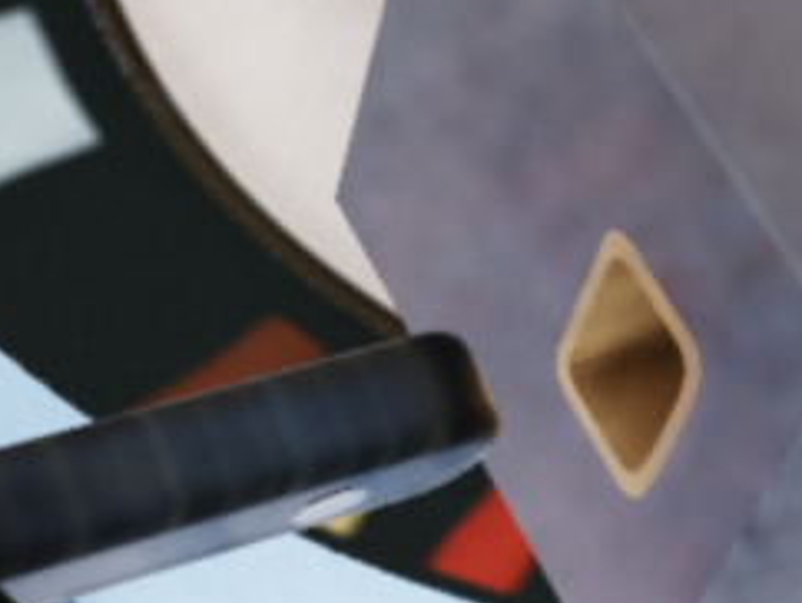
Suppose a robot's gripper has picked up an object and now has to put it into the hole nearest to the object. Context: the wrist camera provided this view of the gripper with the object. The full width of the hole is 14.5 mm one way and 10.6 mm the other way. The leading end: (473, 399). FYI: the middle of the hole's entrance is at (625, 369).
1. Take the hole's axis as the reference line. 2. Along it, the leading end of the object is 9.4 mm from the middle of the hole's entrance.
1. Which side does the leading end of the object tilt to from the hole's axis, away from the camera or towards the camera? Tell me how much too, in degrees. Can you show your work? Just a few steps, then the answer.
If it were straight, the object would be seen about 66° from end-on
It's seen about 62° from end-on
Its back end leans 66 - 62 = 4° towards the camera, so its leading end points away from the camera
Answer: 4° away

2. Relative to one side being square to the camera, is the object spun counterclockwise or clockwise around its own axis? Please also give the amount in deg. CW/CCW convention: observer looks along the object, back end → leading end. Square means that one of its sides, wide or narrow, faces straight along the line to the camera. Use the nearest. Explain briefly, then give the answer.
Across its leading end, its midline runs from (450, 347) to (497, 452)
Square to the camera, that would run from (457, 342) to (490, 456)
So it's rolled about 16° counterclockwise
Answer: 16° counterclockwise

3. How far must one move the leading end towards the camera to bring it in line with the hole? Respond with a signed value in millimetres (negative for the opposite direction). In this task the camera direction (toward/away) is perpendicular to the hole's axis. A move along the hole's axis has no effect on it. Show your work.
Leading end at (473, 399), hole at (625, 369)
Gap along the axis ≈ 9.4 mm
Pushed straight in, it lands at (591, 363)
Its miss has a component of 30.6 px away from the camera
Scale that way ≈ 6.79 px/mm
Offset = 30.6 / 6.79 = 4.5 mm
Answer: 4.5

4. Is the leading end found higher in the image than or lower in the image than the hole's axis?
higher

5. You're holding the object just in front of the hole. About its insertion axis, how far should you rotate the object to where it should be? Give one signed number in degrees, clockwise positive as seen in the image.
-13°

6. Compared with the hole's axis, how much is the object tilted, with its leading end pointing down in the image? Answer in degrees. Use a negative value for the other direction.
1

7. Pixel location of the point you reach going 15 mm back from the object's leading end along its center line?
(279, 455)

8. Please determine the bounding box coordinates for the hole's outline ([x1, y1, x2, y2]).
[563, 245, 693, 487]

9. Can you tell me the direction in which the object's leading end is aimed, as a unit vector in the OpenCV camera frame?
[0.88, -0.24, 0.41]

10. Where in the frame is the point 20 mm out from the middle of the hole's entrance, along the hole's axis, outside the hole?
(364, 450)
